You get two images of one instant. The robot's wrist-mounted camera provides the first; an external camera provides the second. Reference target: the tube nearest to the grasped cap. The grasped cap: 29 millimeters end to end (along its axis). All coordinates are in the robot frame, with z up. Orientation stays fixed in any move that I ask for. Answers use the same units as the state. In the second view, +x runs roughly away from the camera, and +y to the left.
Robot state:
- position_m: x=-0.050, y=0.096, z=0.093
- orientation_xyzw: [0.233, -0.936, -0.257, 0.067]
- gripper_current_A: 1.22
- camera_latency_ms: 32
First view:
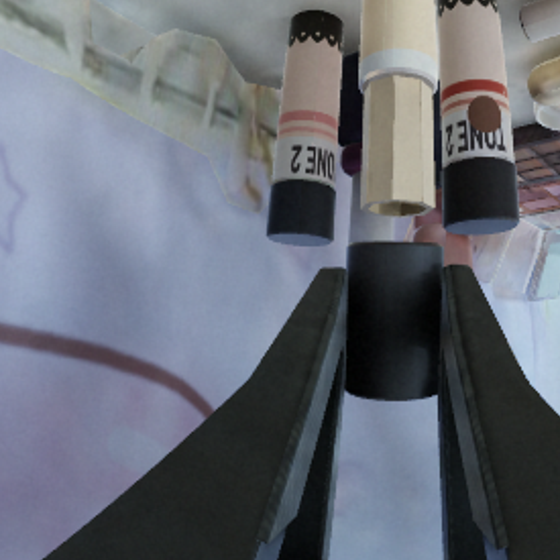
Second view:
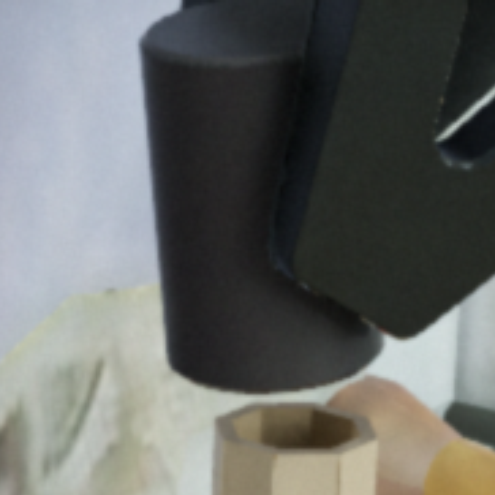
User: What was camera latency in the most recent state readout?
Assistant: 32 ms
